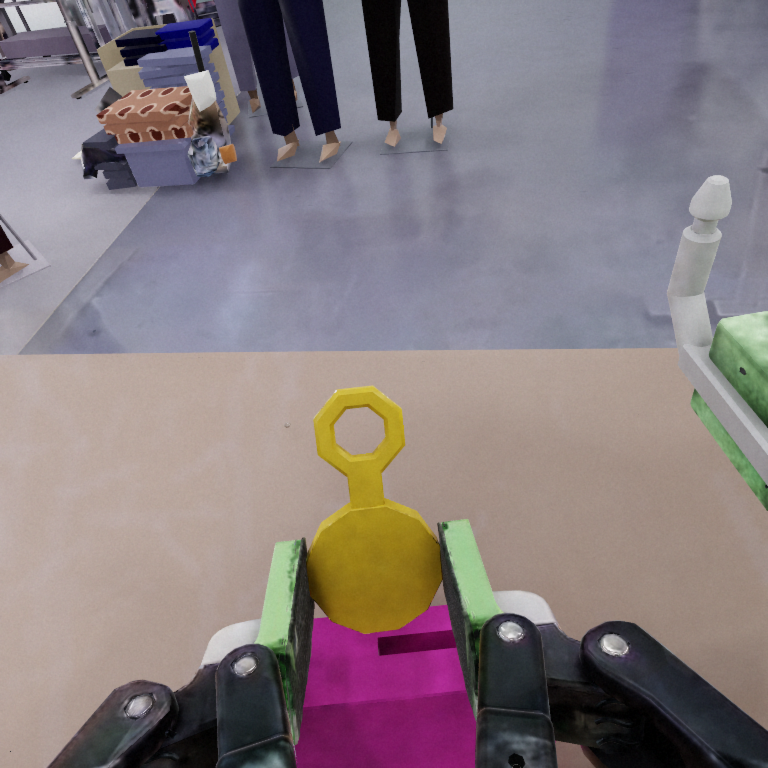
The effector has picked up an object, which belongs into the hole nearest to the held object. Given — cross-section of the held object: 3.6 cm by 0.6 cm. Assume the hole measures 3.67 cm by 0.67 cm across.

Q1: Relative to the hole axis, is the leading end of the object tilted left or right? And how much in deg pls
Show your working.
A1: Leading end at [381, 626]
50 mm back along its center line: [362, 453]
If it were straight, that would be at [364, 466]
The difference has a component of 3.1 px left
At about 3.91 px/mm, that's 3.1 / 3.91 = 0.8 mm
Its back end leans asin(0.8 / 50) = 1° that way, so its leading end points right
Answer: Right, 1 deg

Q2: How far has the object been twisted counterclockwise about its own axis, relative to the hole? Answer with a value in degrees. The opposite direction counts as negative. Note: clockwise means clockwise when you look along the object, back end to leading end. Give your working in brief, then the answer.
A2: Across its leading end, its midline runs from [354, 629] to [407, 622]
Matched to the hole, that would run from [354, 629] to [407, 623]
So it's rolled about 2° counterclockwise
Answer: 2

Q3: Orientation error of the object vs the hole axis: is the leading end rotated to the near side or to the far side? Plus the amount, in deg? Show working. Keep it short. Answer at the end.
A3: Leading end at [381, 626]
50 mm back along its center line: [362, 453]
If it were straight, that would be at [364, 466]
The difference has a component of 16.5 px to the far side
At about 1.84 px/mm, that's 16.5 / 1.84 = 9.0 mm
Its back end leans asin(9.0 / 50) = 10° that way, so its leading end points to the near side
Answer: Near side, 10 deg

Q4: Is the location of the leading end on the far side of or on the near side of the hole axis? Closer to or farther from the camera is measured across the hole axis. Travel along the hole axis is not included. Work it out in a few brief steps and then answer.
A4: Leading end at [381, 626], hole at [442, 639]
Gap along the axis ≈ 7.9 mm
Pushed straight in, it lands at [383, 648]
Its miss has a component of 3.8 px to the near side
Scale that way ≈ 2.73 px/mm
Offset = 3.8 / 2.73 = 1.4 mm
Answer: Near side

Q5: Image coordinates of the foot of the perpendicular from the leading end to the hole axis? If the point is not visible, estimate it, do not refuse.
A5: [440, 617]

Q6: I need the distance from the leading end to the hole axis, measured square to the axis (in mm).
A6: 16.8 mm
